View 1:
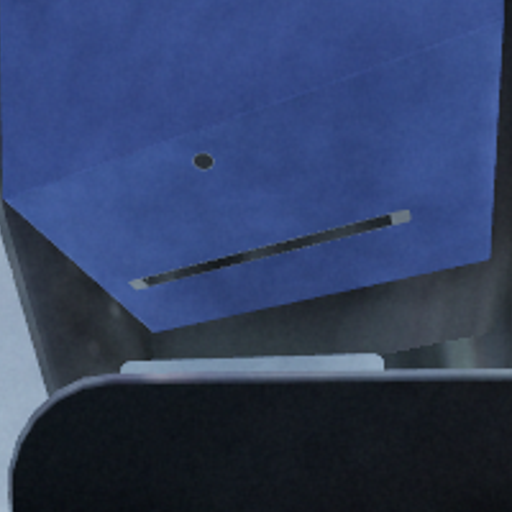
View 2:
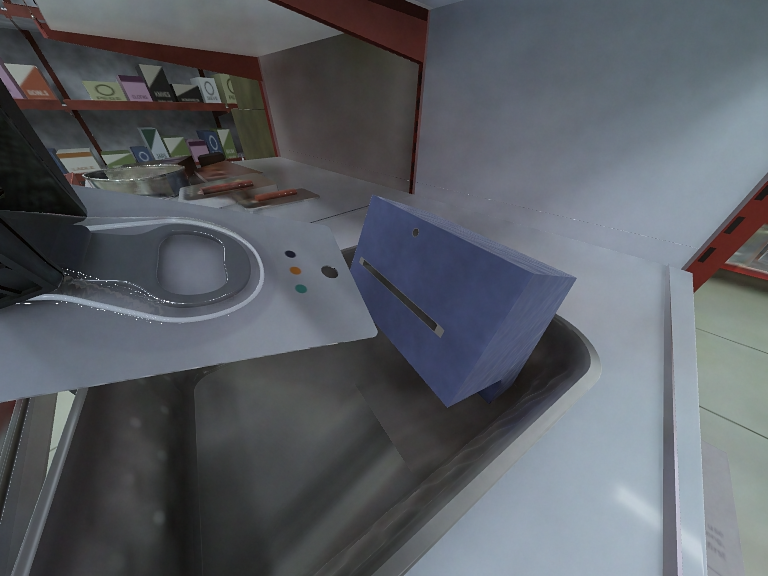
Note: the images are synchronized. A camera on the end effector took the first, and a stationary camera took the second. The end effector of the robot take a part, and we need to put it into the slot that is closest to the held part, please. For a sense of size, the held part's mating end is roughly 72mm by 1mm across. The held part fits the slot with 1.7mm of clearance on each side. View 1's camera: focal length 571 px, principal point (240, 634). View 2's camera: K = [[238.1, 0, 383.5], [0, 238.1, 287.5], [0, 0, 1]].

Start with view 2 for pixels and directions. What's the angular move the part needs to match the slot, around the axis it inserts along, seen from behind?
19.2 degrees counterclockwise
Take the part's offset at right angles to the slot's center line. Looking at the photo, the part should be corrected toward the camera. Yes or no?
No
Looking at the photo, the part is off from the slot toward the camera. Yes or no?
Yes
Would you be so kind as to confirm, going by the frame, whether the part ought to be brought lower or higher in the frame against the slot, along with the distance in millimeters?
Lower, 8.6 mm
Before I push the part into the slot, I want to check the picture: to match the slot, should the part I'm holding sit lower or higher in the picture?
lower
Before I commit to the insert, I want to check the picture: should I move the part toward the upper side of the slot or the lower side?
Move it toward the lower side in the picture.
